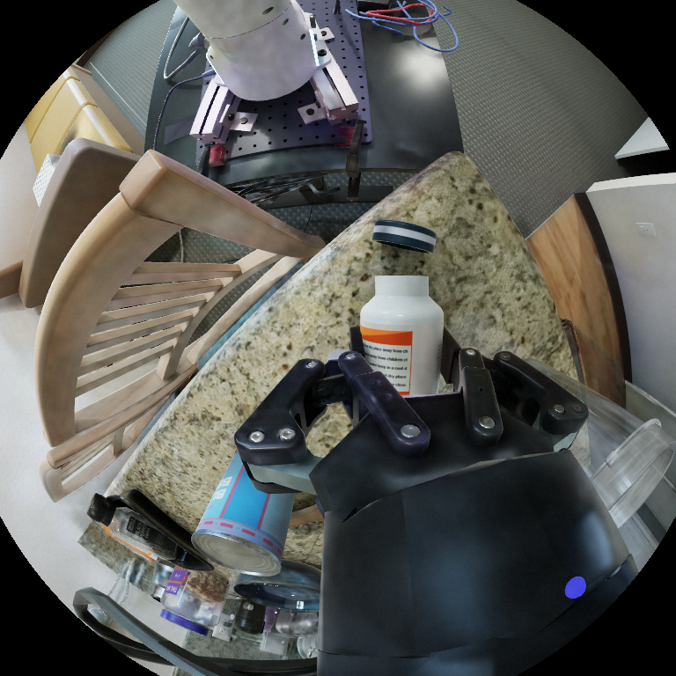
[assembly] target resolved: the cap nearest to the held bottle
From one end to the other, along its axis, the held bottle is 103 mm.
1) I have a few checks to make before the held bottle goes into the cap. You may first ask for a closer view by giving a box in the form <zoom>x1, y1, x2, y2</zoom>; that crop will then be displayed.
<zoom>290, 190, 510, 410</zoom>
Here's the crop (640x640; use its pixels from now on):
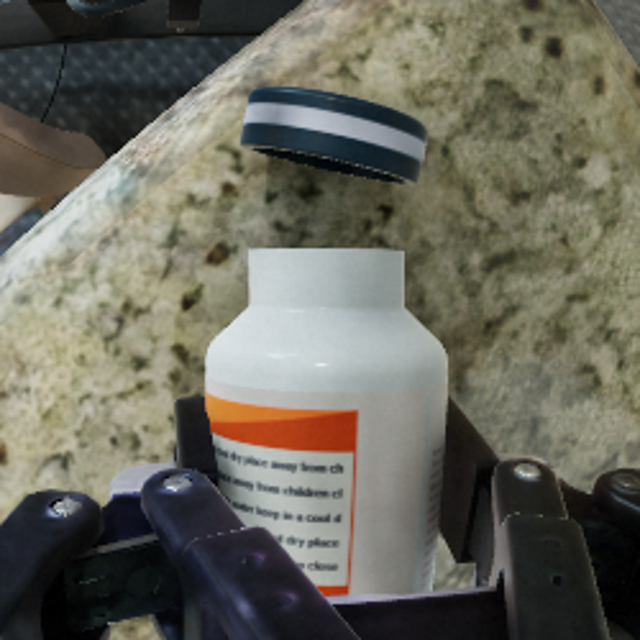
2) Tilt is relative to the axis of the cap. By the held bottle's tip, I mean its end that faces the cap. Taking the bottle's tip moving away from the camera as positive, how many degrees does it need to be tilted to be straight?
-4°
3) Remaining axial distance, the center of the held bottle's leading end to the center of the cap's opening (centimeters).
1.80 cm
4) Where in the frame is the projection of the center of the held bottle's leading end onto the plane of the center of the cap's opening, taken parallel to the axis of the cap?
(344,163)
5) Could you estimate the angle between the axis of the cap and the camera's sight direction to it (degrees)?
86 deg
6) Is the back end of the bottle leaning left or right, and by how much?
Right, 13°
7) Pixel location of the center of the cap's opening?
(328,164)
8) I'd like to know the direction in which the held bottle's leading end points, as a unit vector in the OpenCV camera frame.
[-0.03, -0.98, -0.21]
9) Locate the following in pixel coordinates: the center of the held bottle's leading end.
(326,250)
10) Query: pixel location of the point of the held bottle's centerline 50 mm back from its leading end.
(323,489)
